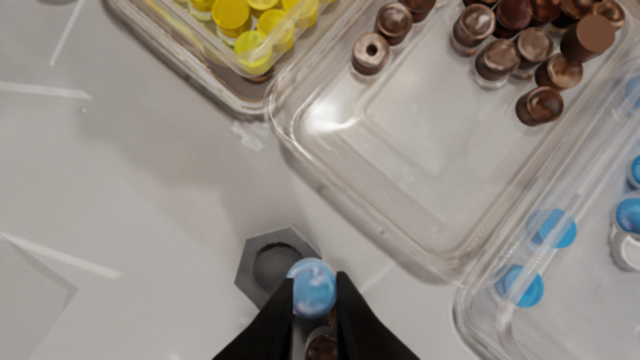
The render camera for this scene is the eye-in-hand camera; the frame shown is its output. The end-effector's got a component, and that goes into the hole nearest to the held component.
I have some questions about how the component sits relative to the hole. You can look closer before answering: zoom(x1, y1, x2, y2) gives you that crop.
zoom(190, 150, 400, 360)
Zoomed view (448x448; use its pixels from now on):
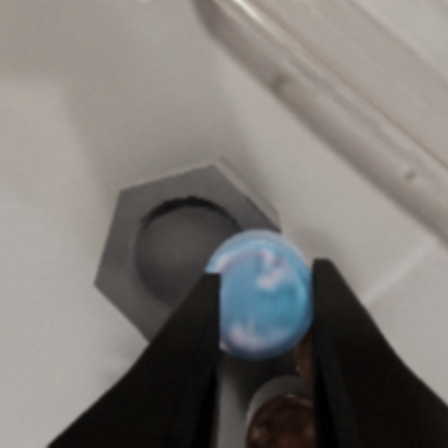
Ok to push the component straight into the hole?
No. Move the component 13 mm to the left and 3 mm toward the top of the picture. Then push it straight in.
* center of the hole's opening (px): (187, 258)
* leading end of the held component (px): (258, 282)
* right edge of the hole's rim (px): (248, 258)
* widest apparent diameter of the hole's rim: 125 px
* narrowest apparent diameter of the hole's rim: 121 px
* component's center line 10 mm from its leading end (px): (256, 296)
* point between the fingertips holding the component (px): (266, 293)
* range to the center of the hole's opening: 12.8 cm
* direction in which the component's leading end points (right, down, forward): [-0.01, 0.10, 1.00]
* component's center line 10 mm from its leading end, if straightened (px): (257, 297)
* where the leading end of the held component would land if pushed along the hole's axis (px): (258, 275)
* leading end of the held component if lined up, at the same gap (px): (184, 264)
